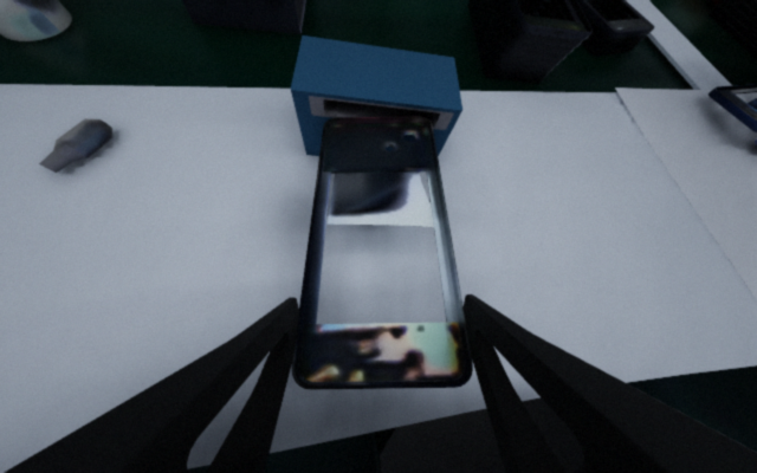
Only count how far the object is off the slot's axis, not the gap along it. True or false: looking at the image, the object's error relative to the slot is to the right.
False

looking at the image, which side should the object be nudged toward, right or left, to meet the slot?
right

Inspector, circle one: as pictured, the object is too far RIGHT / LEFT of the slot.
Left

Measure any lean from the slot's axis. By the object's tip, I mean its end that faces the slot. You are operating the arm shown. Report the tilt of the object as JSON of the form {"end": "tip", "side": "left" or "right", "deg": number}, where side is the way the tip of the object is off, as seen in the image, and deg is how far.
{"end": "tip", "side": "left", "deg": 2}

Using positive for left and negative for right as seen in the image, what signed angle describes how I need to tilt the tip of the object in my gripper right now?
-2°

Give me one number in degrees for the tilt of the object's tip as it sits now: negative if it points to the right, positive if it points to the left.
+2°

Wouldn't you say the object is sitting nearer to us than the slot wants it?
No

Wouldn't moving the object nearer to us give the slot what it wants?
Yes

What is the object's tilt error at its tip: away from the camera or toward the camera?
The tip is off by 5° away from the camera.

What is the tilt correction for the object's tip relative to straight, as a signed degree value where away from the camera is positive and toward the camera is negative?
-5°

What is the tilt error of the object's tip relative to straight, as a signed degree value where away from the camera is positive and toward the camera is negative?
+5°

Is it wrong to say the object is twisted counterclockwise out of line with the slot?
No

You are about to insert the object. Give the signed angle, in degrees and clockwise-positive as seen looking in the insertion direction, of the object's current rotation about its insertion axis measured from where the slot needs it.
-7°
